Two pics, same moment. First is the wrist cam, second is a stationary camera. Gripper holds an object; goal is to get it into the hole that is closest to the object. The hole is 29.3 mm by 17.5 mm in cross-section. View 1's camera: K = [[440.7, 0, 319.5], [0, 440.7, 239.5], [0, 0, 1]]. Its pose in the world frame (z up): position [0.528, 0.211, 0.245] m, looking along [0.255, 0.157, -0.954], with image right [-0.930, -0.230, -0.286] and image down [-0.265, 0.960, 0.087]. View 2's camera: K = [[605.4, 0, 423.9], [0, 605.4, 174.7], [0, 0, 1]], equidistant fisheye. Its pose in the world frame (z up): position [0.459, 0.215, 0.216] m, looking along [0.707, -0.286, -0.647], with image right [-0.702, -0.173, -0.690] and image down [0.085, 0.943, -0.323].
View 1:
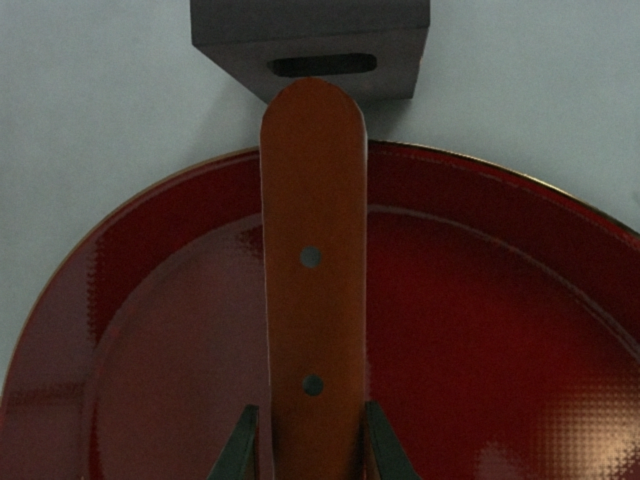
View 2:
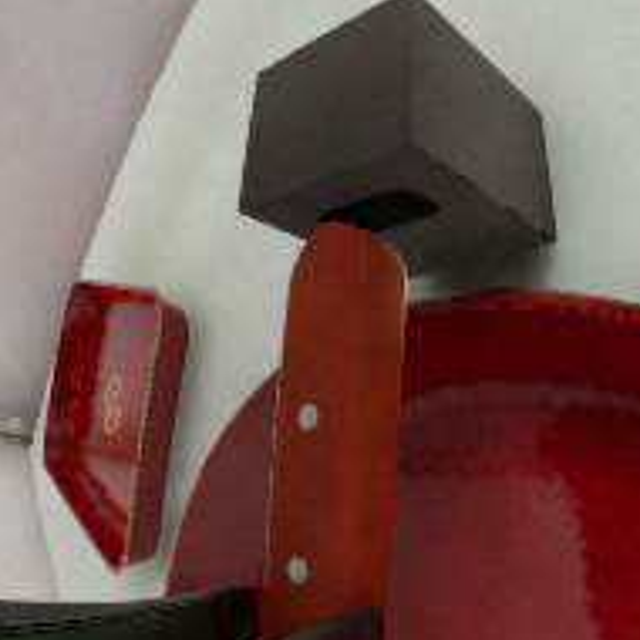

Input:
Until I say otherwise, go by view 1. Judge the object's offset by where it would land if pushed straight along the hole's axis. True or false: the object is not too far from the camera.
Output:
True
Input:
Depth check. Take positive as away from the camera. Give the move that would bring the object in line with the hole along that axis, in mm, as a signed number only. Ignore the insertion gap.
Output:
+7.7
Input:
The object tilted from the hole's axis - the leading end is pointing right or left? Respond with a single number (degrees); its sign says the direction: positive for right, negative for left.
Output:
0
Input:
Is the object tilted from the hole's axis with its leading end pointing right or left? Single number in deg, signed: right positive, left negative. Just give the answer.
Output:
0
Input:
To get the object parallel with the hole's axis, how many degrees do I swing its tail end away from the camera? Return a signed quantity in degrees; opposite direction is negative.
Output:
+5
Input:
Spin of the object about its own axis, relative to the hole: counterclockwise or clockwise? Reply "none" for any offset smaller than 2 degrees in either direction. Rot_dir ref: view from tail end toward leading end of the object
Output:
none
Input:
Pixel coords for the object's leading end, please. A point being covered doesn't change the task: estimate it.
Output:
(313, 87)
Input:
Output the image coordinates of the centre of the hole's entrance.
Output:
(322, 66)
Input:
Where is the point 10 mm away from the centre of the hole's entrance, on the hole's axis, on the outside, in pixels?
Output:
(323, 104)
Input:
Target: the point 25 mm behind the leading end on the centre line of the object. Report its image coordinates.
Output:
(314, 185)
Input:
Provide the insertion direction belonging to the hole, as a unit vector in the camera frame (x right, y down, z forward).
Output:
[-0.02, -1.00, -0.08]
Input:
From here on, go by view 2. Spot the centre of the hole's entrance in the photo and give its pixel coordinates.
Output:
(378, 214)
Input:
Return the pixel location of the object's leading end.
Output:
(350, 234)
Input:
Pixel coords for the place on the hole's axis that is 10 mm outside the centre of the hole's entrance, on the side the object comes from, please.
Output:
(377, 253)
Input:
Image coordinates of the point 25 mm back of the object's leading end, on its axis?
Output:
(341, 340)
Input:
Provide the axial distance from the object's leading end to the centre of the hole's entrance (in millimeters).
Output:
7.5
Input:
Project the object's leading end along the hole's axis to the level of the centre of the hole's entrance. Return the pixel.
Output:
(351, 204)
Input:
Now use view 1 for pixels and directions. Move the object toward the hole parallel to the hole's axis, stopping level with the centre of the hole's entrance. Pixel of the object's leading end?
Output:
(312, 57)
